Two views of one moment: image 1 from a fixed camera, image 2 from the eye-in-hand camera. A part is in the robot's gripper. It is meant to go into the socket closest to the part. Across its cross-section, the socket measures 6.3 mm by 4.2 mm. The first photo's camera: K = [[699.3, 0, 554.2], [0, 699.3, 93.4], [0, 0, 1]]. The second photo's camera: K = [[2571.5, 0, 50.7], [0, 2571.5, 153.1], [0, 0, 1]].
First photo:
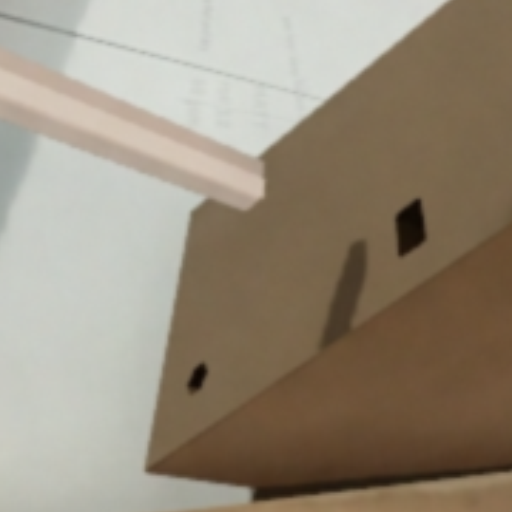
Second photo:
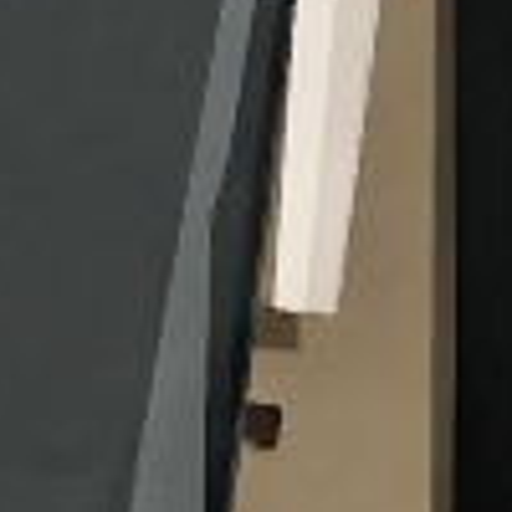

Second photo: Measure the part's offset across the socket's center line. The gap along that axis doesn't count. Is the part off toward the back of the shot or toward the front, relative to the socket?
Toward the back
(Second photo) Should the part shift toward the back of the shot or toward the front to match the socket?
Toward the front
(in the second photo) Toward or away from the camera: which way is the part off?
Away from the camera
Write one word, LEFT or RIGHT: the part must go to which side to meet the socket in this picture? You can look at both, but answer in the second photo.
LEFT
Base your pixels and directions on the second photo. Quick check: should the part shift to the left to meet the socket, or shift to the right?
It should shift to the left.
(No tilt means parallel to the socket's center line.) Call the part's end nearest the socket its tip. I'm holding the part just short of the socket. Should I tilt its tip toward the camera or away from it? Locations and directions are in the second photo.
Away from the camera.
